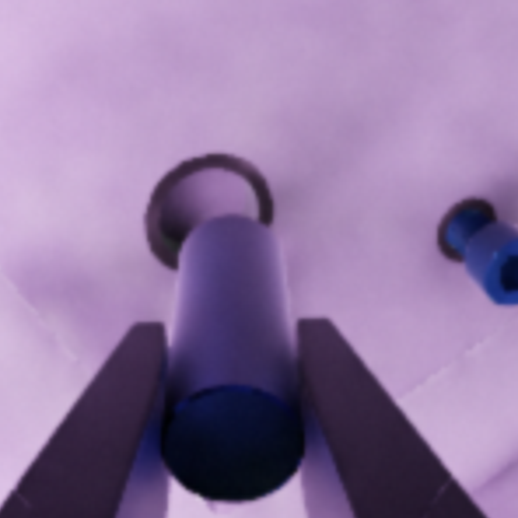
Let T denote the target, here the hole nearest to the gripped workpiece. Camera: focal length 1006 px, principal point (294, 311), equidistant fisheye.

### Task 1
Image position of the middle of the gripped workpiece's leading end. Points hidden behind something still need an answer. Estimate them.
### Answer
(231, 261)
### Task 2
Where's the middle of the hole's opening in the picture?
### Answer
(209, 217)
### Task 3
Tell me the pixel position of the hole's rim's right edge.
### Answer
(259, 211)
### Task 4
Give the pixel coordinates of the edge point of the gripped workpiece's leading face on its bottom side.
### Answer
(233, 308)
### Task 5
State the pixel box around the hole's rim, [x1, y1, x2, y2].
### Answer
[159, 169, 259, 264]
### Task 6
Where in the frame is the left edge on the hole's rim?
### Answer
(158, 224)
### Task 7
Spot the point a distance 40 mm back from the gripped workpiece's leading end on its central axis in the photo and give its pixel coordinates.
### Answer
(233, 403)
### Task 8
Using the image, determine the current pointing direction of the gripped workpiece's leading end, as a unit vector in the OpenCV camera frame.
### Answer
[-0.06, -0.46, 0.89]
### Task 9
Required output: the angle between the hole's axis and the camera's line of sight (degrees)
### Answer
26.7°
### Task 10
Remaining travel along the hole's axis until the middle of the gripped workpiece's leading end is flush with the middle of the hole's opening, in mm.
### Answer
14.1 mm
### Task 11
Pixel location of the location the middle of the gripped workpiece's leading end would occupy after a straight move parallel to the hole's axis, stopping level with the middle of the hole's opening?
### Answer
(209, 226)
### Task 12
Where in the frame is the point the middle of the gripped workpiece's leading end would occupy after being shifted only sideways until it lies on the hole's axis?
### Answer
(232, 252)
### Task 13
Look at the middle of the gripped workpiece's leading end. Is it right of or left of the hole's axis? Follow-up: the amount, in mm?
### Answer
Left, 0.2 mm
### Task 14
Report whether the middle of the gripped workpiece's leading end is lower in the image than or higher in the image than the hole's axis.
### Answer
Lower
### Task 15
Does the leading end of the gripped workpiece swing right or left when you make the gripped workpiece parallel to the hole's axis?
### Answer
Left
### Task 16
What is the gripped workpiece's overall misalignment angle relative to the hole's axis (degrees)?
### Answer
15.2°
